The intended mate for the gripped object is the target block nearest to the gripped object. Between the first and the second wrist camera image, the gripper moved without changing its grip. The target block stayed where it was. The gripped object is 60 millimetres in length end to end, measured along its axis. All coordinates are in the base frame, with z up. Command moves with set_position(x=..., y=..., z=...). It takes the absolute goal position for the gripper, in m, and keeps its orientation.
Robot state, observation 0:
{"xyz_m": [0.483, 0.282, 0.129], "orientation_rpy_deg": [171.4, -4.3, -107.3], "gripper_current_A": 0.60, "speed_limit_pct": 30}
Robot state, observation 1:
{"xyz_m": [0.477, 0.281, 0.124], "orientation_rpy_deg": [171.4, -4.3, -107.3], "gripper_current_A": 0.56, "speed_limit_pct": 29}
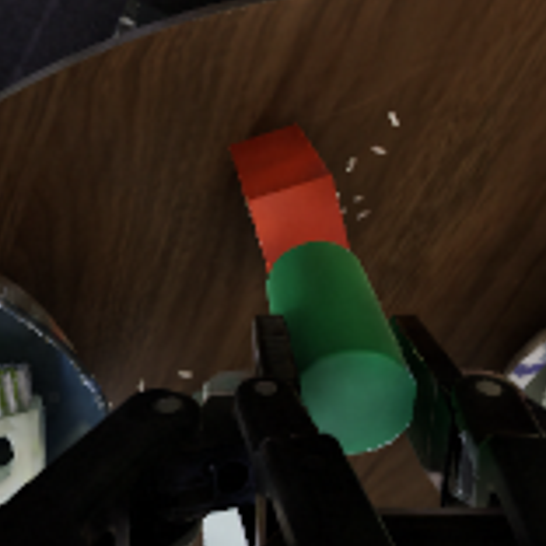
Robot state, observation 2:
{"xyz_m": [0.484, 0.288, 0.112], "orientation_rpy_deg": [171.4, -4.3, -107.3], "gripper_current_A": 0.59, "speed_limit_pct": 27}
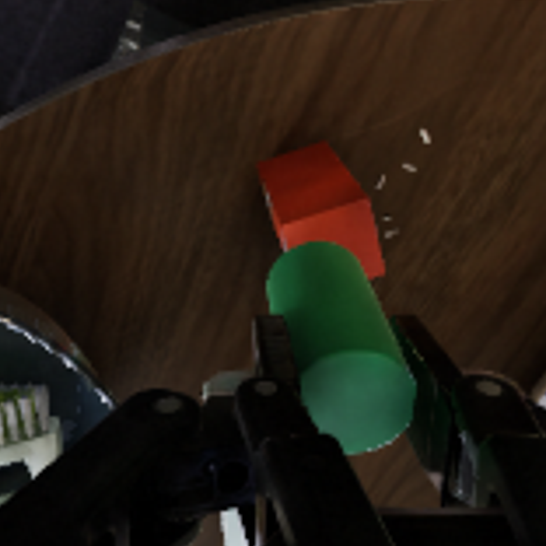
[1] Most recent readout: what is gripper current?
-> 0.59 A
